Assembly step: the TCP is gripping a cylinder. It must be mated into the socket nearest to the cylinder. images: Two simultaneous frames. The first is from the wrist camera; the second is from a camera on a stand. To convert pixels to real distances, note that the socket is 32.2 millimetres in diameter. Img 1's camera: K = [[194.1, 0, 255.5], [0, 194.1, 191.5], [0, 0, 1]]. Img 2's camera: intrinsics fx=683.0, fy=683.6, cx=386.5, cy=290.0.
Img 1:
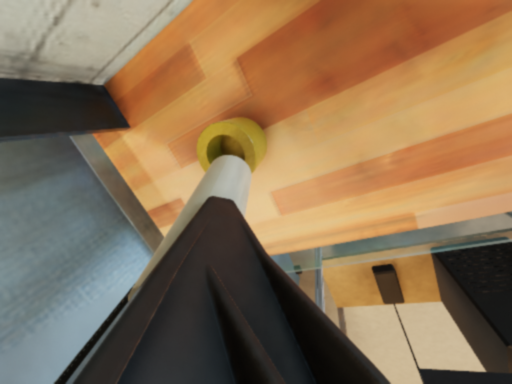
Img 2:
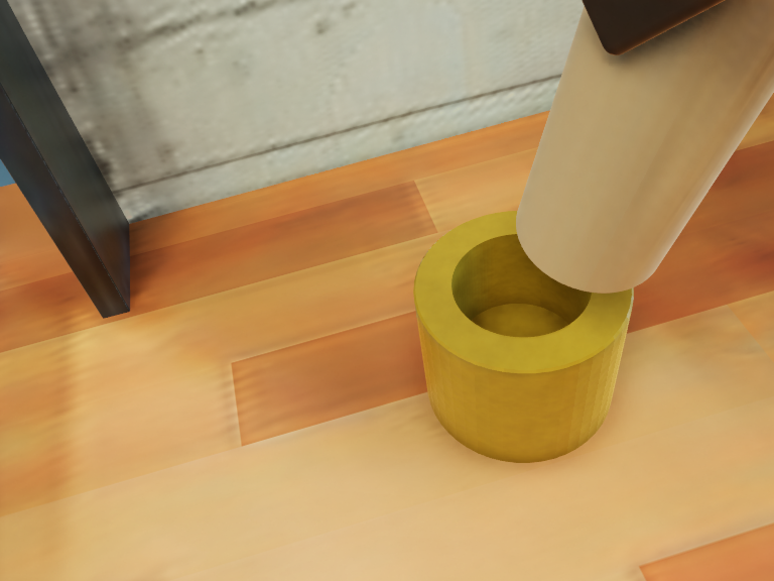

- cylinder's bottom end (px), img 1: (230,175)
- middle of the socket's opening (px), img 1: (225,155)
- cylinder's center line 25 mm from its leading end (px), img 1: (222,194)
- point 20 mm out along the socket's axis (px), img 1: (213,162)
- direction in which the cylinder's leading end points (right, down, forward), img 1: [0.06, -0.53, 0.85]
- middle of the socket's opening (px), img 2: (520,282)
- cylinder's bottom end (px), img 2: (588,232)
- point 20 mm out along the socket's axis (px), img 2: (522,219)
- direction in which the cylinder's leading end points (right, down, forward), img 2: [-0.05, 0.55, 0.84]
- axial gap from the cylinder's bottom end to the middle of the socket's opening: 23.4 mm
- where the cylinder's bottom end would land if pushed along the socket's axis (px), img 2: (578,307)
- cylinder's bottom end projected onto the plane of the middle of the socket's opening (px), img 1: (241,164)
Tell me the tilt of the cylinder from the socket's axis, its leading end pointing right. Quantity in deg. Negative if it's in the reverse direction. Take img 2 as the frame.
-11
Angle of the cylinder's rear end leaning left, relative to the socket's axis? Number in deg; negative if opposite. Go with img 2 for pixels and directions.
-11
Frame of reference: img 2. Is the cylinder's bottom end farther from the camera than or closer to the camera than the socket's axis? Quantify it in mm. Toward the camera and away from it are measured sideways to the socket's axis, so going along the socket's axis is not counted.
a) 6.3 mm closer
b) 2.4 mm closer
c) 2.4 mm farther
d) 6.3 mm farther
a
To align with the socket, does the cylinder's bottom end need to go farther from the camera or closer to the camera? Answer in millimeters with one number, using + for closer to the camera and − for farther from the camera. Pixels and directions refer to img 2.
-6.3
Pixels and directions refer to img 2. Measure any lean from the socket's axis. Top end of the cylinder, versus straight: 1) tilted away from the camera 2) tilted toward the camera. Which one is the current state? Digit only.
2
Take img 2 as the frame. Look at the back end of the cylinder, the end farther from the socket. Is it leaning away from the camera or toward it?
Toward it
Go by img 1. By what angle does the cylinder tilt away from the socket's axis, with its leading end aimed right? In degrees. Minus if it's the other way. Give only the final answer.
-11
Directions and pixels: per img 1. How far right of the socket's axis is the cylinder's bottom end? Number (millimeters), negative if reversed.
13.2
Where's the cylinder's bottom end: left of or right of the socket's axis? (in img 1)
right
